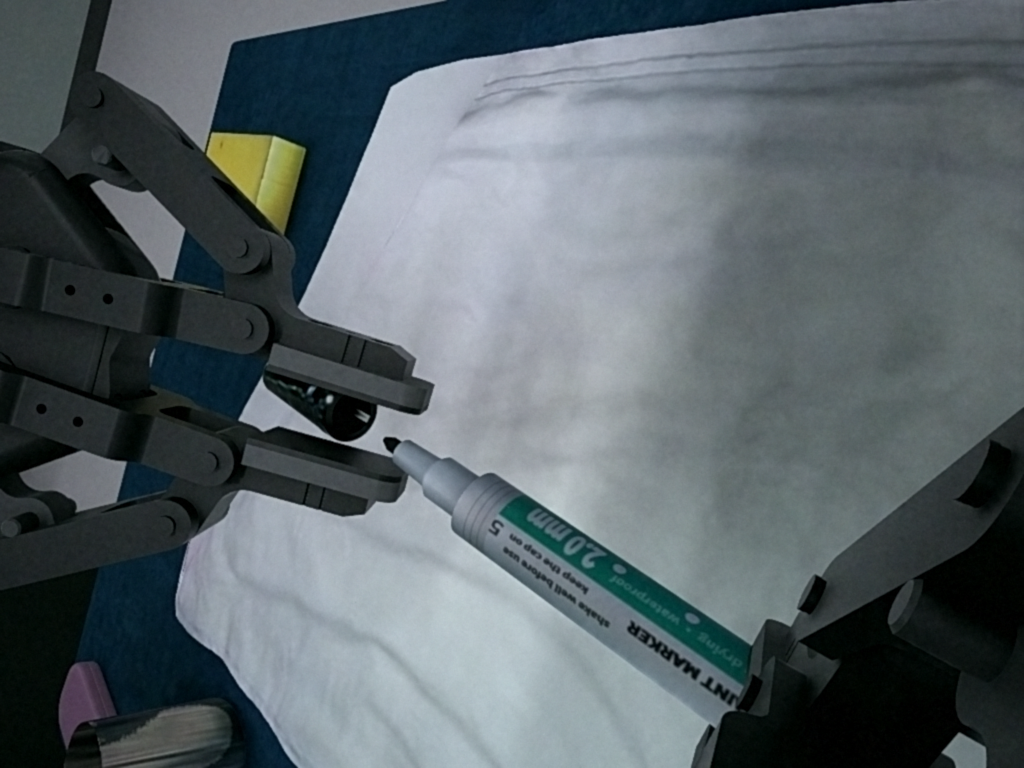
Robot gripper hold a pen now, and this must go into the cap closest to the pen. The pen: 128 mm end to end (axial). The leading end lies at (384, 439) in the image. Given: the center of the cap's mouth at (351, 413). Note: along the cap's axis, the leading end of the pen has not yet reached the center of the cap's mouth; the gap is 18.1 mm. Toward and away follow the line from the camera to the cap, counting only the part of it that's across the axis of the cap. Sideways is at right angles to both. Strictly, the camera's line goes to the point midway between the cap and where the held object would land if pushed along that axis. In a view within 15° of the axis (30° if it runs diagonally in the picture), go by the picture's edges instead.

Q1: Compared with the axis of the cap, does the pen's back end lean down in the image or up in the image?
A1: down

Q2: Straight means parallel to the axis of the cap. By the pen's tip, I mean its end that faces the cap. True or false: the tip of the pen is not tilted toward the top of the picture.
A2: False

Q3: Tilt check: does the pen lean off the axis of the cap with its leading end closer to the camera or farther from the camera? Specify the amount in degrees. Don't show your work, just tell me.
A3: closer, 16°

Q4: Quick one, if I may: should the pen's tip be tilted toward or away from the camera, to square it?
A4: Away

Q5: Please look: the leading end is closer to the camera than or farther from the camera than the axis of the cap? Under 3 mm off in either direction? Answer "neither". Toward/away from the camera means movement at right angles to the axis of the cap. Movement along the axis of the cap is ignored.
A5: neither

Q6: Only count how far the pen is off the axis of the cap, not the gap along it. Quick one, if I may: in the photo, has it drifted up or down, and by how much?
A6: Down, 1.7 mm

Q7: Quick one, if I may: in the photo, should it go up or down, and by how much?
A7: Up, 1.7 mm

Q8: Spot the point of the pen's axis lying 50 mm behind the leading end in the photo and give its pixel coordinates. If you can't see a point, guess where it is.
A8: (537, 546)

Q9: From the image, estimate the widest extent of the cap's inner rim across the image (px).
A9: 44 px

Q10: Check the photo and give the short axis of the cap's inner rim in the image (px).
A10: 36 px

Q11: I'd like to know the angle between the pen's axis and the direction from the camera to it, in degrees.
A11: 54°

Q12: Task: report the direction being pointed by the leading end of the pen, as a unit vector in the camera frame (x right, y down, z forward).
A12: [-0.75, -0.44, 0.50]

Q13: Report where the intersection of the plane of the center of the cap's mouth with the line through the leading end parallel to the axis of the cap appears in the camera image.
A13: (348, 418)
